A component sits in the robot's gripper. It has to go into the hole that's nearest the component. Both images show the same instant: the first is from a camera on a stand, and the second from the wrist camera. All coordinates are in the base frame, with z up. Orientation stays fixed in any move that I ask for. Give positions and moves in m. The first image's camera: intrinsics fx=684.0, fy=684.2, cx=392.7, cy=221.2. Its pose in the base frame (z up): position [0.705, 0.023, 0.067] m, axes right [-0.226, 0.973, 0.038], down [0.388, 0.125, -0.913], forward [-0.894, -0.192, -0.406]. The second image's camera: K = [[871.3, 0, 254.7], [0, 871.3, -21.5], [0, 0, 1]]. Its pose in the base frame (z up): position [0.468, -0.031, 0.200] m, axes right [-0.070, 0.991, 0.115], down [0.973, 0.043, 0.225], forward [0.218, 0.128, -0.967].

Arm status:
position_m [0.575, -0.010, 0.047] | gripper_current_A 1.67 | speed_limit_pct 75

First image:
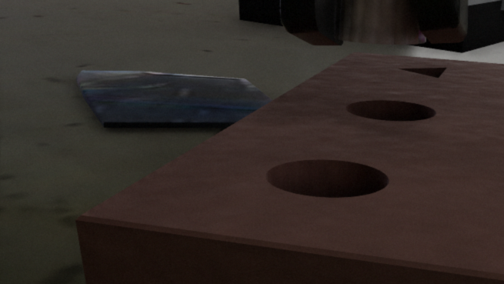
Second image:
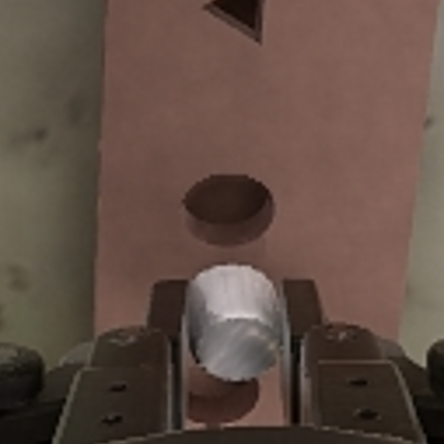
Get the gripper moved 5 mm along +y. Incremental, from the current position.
[0.000, 0.005, 0.000]

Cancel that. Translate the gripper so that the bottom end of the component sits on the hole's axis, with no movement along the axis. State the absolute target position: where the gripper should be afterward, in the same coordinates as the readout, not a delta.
[0.564, -0.010, 0.047]
